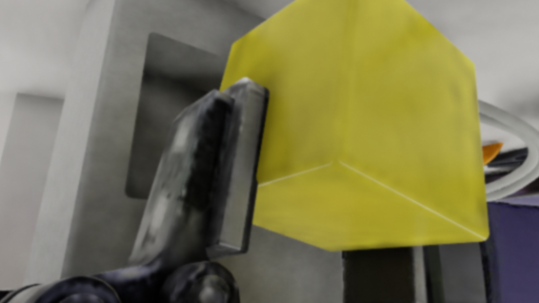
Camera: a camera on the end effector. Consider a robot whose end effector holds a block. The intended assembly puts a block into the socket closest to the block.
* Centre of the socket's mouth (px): (215, 126)
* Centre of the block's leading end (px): (280, 147)
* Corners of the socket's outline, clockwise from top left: (149, 30), (279, 77), (277, 214), (123, 197)
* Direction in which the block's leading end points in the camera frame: [-0.66, 0.30, 0.69]
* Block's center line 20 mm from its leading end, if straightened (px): (328, 132)
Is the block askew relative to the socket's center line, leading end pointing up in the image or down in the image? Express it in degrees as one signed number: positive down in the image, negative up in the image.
0
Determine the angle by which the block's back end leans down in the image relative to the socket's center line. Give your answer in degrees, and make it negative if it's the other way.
0
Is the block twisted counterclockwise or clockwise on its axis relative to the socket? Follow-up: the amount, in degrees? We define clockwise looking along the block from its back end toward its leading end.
12 degrees clockwise
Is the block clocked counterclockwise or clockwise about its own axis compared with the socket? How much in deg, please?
12 degrees clockwise
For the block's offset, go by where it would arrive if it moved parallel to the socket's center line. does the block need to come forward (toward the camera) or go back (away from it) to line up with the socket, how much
forward, 5.9 mm
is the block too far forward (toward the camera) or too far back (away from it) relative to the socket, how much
too far back, 5.9 mm
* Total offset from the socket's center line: 14.7 mm
